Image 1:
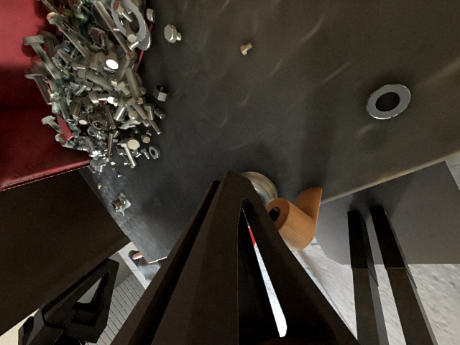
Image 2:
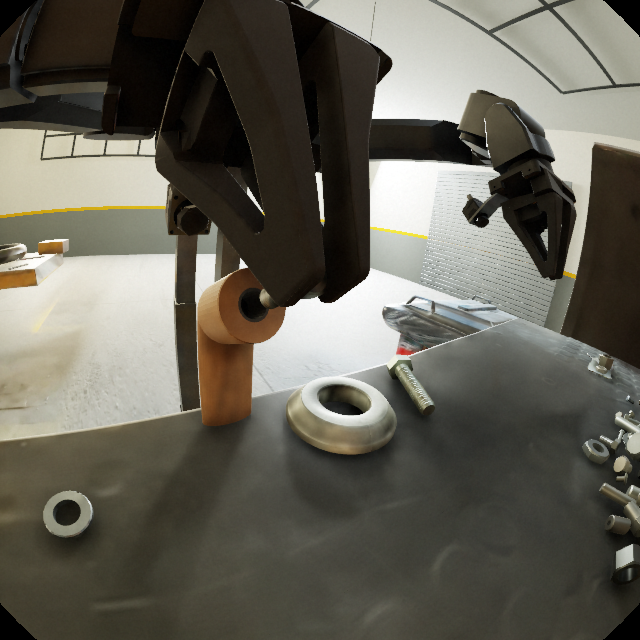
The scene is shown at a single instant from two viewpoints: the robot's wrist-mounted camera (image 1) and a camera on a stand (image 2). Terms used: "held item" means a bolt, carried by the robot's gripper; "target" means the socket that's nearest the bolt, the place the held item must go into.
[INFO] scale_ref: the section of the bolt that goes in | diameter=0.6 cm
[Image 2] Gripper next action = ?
Swing the bolt's tail end 6.9° down in the image, pivoting on its leading end. Then push it straight in.
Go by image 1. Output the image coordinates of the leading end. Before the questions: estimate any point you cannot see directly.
[262, 207]
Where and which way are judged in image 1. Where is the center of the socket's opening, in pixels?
[273, 214]
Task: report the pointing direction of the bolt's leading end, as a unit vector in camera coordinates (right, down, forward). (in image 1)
[0.77, 0.50, 0.39]
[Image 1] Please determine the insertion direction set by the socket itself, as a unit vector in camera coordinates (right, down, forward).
[0.78, 0.56, 0.28]
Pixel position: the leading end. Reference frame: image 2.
[268, 299]
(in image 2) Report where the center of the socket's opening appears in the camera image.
[254, 304]
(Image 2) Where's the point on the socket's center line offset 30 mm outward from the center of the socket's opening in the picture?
[318, 288]
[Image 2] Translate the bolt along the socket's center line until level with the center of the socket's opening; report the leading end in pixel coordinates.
[253, 303]
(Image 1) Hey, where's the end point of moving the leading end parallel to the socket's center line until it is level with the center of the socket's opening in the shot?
[273, 215]
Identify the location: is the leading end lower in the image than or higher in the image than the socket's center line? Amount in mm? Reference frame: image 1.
0.2 mm lower
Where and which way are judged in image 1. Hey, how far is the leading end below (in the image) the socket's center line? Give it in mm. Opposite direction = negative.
+0.2
